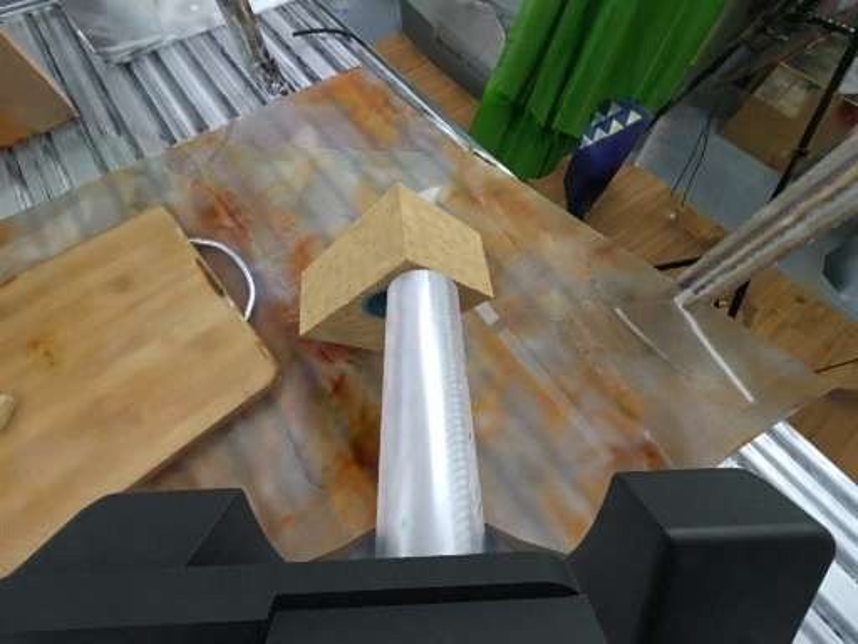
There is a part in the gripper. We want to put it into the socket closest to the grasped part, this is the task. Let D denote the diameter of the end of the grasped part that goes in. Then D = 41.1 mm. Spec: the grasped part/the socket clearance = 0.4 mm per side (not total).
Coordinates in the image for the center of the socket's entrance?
(398, 304)
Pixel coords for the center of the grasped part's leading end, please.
(422, 293)
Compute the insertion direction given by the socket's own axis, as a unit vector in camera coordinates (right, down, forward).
[-0.12, -0.91, 0.40]
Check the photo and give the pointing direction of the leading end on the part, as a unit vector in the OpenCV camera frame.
[-0.04, -0.81, 0.58]
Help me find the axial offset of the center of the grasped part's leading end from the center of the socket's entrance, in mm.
6 mm
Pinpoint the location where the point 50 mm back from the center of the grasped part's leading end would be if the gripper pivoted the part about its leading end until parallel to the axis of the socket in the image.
(433, 375)
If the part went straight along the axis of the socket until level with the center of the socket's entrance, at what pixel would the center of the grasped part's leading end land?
(421, 283)
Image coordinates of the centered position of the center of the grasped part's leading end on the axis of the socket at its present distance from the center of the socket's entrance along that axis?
(399, 313)
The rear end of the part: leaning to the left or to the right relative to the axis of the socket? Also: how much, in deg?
left, 5 degrees
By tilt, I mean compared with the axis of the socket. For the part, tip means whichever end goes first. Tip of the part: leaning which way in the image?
Right
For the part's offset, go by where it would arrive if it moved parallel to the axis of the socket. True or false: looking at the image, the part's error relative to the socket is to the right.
True
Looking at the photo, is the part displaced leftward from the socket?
No
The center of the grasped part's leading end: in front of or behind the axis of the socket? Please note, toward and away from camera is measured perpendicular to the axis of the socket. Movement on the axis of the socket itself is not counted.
in front
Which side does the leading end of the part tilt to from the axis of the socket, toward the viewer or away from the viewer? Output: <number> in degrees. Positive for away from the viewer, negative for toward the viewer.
12
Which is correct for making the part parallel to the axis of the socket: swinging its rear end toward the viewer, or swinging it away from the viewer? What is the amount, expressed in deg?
away, 12 degrees
